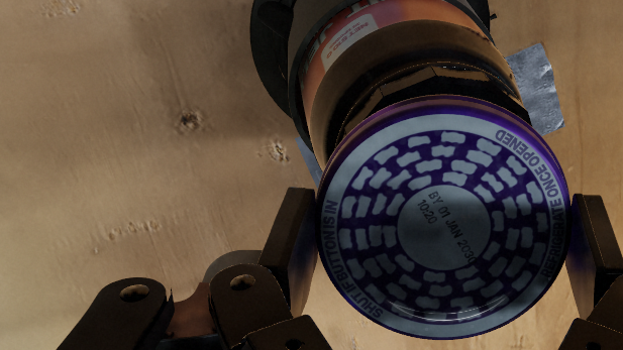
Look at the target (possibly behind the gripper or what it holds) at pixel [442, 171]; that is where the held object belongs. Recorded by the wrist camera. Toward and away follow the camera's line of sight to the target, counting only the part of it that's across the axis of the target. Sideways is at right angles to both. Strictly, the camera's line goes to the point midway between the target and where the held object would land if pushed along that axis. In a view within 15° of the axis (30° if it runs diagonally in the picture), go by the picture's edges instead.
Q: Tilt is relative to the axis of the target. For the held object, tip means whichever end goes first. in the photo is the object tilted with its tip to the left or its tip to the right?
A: right
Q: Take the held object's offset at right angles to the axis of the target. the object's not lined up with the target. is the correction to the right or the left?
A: to the right
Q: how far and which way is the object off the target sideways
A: 5 mm left
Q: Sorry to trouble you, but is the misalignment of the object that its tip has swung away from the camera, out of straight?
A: Yes
